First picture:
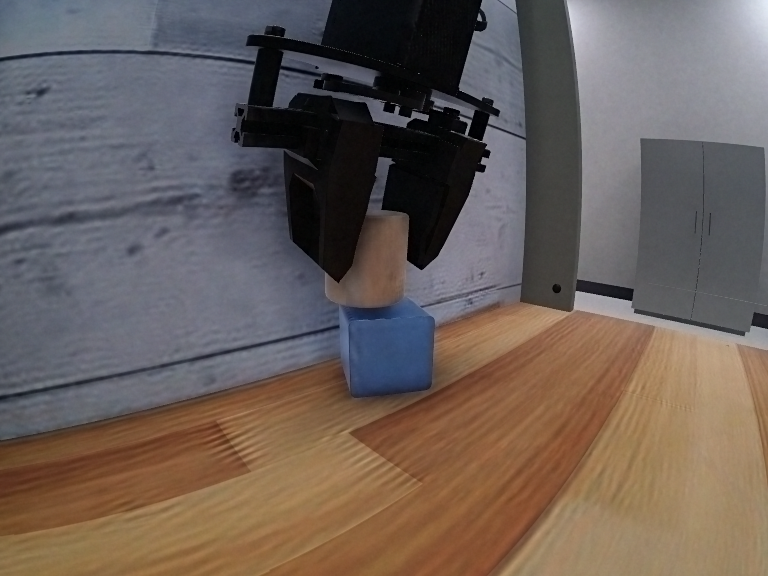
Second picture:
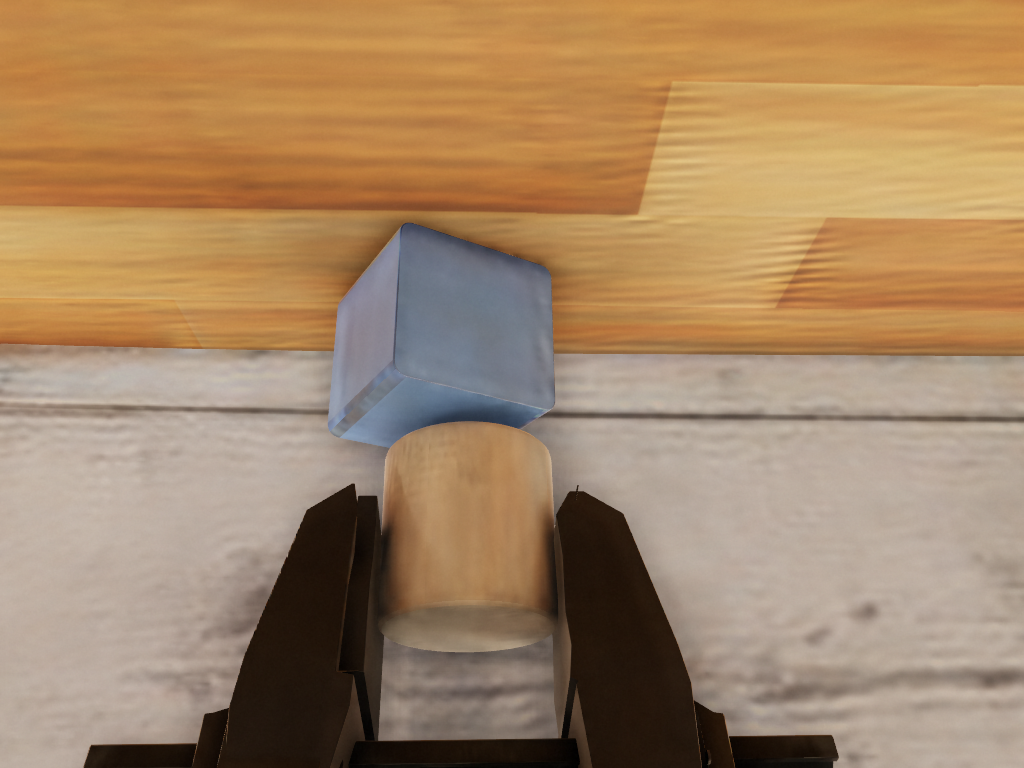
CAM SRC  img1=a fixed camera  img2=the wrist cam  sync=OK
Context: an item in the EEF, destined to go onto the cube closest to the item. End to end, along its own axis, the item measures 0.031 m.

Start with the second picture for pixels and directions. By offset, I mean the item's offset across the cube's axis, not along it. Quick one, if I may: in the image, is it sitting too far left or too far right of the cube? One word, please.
right
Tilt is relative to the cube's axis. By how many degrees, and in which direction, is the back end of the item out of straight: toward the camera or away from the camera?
5°, toward the camera
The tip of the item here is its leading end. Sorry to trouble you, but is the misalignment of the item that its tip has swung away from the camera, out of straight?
Yes
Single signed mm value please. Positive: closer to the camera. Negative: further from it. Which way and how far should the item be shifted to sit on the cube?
4
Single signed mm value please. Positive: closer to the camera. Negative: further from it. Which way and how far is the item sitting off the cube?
-4
